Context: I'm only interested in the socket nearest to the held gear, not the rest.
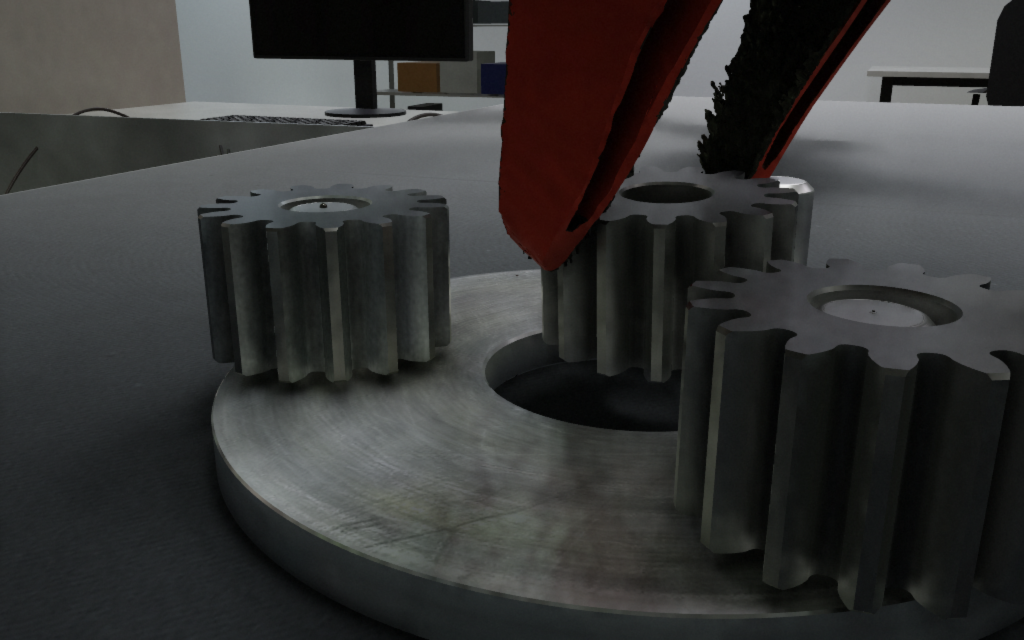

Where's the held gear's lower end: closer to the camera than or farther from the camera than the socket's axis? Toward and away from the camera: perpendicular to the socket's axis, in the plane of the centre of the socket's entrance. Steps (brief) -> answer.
Leading end at (662, 333), socket at (632, 368)
Gap along the axis ≈ 4.2 mm
Pushed straight in, it lands at (661, 355)
Its miss has a component of 14.0 px farther from the camera
Scale that way ≈ 1.98 px/mm
Offset = 14.0 / 1.98 = 7.1 mm
Final answer: farther
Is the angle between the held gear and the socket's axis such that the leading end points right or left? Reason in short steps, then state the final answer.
Leading end at (662, 333)
20 mm back along its center line: (665, 222)
If it were straight, that would be at (669, 220)
The difference has a component of 3.4 px left
At about 6.02 px/mm, that's 3.4 / 6.02 = 0.6 mm
Its upper end leans asin(0.6 / 20) = 2° that way, so its leading end points right
Final answer: right
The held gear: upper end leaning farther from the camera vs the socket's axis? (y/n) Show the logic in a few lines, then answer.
Leading end at (662, 333)
20 mm back along its center line: (665, 222)
If it were straight, that would be at (669, 220)
The difference has a component of 1.5 px closer to the camera
At about 1.18 px/mm, that's 1.5 / 1.18 = 1.3 mm
Its upper end leans asin(1.3 / 20) = 4° that way, so its leading end points farther from the camera
Final answer: no
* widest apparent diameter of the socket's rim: 302 px
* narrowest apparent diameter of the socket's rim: 107 px
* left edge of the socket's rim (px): (486, 359)
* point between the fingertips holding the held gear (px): (659, 225)
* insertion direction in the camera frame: [0.00, 0.95, 0.31]
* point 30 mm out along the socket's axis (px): (640, 193)
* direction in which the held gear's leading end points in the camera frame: [0.04, 0.93, 0.36]
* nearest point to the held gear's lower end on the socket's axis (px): (633, 344)
